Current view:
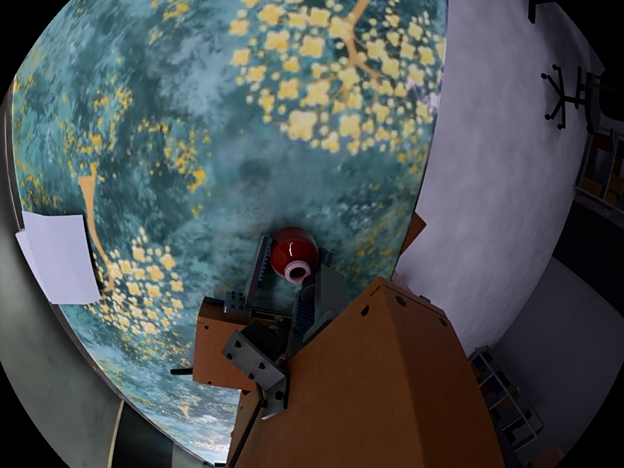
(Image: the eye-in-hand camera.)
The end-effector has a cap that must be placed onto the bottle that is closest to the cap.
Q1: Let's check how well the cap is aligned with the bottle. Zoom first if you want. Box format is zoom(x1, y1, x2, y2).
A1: zoom(260, 240, 360, 340)
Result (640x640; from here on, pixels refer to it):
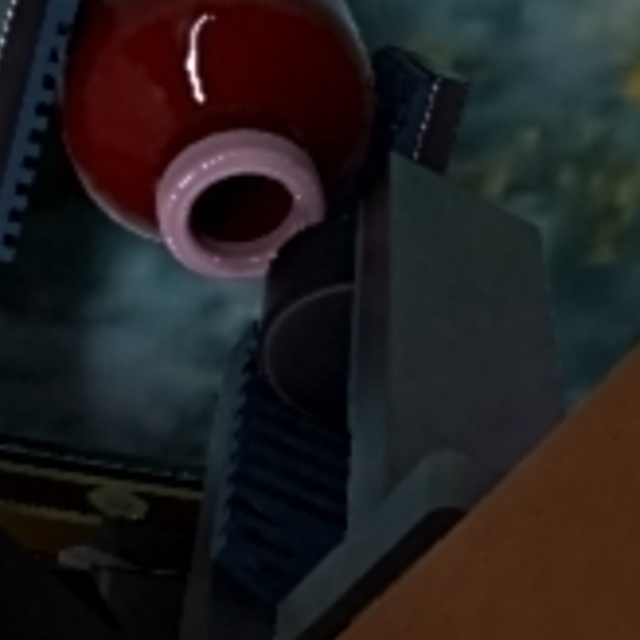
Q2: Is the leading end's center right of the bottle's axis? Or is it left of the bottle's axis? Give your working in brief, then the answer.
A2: Leading end at (361, 292), bottle at (244, 221)
Gap along the axis ≈ 7.5 mm
Pushed straight on, it lands at (350, 257)
Its miss has a component of 93.1 px right
Scale that way ≈ 7.47 px/mm
Offset = 93.1 / 7.47 = 12.5 mm
So: right
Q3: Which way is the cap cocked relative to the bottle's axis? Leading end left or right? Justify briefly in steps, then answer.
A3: Leading end at (361, 292)
10 mm back along its center line: (356, 341)
If it were straight, that would be at (377, 341)
The difference has a component of 20.5 px left
At about 7.88 px/mm, that's 20.5 / 7.88 = 2.6 mm
Its back end leans asin(2.6 / 10) = 15° that way, so its leading end points right
So: right
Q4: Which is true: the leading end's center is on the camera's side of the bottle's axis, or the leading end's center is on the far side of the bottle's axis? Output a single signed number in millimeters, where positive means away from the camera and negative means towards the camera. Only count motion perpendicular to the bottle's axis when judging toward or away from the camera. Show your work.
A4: Leading end at (361, 292), bottle at (244, 221)
Gap along the axis ≈ 7.5 mm
Pushed straight on, it lands at (350, 257)
Its miss has a component of 63.3 px away from the camera
Scale that way ≈ 5.79 px/mm
Offset = 63.3 / 5.79 = 10.9 mm
So: 10.9
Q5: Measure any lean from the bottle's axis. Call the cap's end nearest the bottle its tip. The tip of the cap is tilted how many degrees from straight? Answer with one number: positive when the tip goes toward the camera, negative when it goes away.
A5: -4°
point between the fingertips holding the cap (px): (378, 301)
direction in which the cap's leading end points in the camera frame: [0.08, -0.45, 0.89]
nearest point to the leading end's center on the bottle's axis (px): (252, 255)
